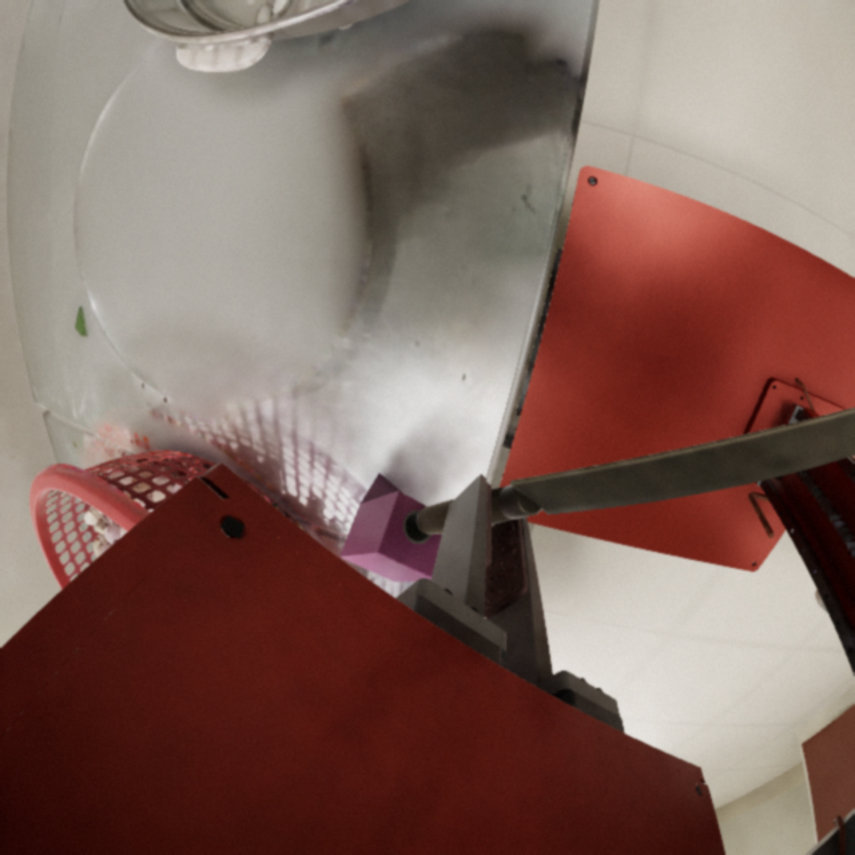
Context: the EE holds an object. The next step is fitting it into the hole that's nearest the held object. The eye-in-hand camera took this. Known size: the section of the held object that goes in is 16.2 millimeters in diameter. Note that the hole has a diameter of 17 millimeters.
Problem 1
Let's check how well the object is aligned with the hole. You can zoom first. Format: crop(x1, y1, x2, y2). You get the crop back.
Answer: crop(360, 450, 500, 590)
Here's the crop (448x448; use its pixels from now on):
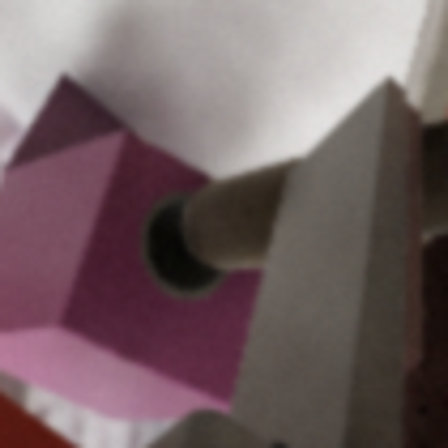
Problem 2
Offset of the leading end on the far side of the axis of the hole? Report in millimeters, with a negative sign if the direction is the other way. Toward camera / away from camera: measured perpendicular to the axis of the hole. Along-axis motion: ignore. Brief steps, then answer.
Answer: Leading end at [218, 226], hole at [187, 245]
Gap along the axis ≈ 9.8 mm
Pushed straight in, it lands at [188, 233]
Its miss has a component of 3.8 px away from the camera
Scale that way ≈ 4.54 px/mm
Offset = 3.8 / 4.54 = 0.8 mm
Answer: 0.8
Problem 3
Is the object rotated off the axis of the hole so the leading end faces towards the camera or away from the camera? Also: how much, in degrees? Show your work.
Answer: If it were straight, the object would be seen about 35° from end-on
It's seen about 24° from end-on
Its back end leans 35 - 24 = 11° towards the camera, so its leading end points away from the camera
Answer: away, 11 degrees
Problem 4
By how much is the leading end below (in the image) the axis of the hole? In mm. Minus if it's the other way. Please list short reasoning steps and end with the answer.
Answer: Leading end at [218, 226], hole at [187, 245]
Gap along the axis ≈ 9.8 mm
Pushed straight in, it lands at [188, 233]
Its miss has a component of 12.0 px up in the image
Scale that way ≈ 5.43 px/mm
Offset = 12.0 / 5.43 = 2.2 mm
Answer: -2.2
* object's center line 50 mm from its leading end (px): [355, 196]
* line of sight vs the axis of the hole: 34 degrees
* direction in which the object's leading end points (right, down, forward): [-0.40, 0.28, 0.87]
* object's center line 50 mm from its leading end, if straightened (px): [406, 183]
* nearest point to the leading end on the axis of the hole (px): [217, 239]
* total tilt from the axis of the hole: 11 degrees
